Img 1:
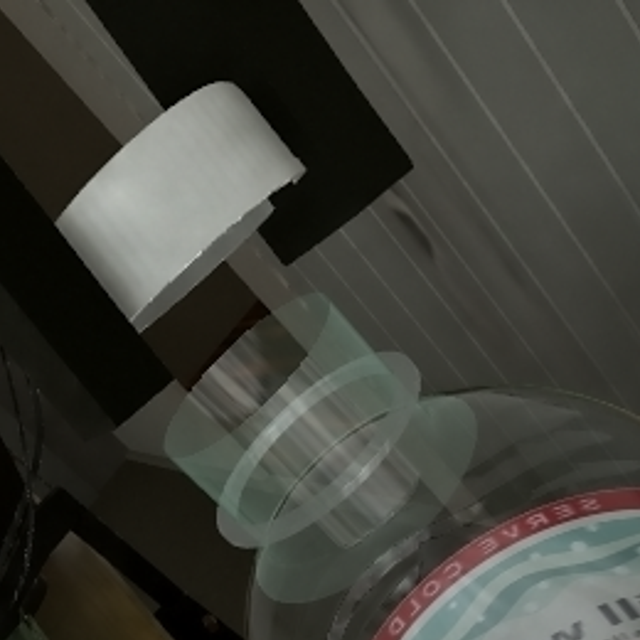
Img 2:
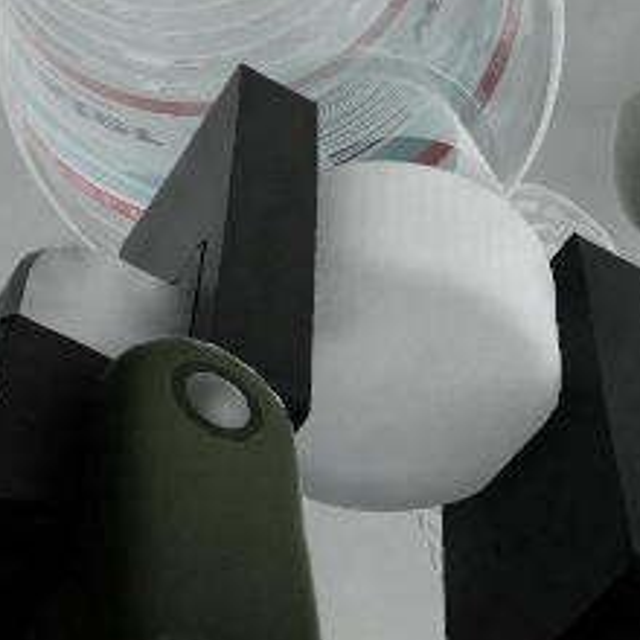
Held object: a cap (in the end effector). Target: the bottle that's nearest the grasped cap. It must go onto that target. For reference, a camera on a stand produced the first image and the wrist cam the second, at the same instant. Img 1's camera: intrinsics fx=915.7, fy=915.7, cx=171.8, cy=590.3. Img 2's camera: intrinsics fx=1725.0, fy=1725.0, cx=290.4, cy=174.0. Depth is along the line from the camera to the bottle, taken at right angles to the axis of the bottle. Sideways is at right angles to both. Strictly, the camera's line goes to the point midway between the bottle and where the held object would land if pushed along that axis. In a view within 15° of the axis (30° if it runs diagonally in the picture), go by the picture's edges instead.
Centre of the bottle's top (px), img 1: (307, 443)
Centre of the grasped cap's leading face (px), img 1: (201, 268)
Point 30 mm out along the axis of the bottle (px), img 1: (118, 243)
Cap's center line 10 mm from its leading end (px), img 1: (137, 189)
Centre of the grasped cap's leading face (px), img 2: (382, 300)
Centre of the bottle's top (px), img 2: (356, 196)
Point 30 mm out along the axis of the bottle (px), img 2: (442, 382)
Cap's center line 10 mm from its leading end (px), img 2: (381, 385)
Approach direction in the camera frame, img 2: [-0.19, -0.47, 0.86]
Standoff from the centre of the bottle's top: 22 mm
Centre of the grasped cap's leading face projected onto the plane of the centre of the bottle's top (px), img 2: (324, 170)
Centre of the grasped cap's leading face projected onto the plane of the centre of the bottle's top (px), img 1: (335, 415)
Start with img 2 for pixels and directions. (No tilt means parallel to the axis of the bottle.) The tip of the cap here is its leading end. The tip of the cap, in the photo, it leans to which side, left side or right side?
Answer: right
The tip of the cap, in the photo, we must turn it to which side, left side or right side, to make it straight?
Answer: left
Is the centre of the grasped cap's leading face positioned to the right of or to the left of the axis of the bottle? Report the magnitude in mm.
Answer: Left, 2 mm
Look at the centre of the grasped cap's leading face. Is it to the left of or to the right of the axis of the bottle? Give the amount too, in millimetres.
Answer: Left, 2 mm
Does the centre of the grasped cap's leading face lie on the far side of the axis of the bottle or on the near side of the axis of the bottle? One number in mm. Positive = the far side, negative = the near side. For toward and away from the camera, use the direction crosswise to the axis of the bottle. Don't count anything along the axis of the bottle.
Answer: -4
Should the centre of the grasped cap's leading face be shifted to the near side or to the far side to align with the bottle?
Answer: Far side
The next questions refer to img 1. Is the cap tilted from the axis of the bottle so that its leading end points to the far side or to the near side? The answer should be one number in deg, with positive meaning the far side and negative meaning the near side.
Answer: -15
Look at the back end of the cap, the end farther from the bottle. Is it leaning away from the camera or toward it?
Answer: Away
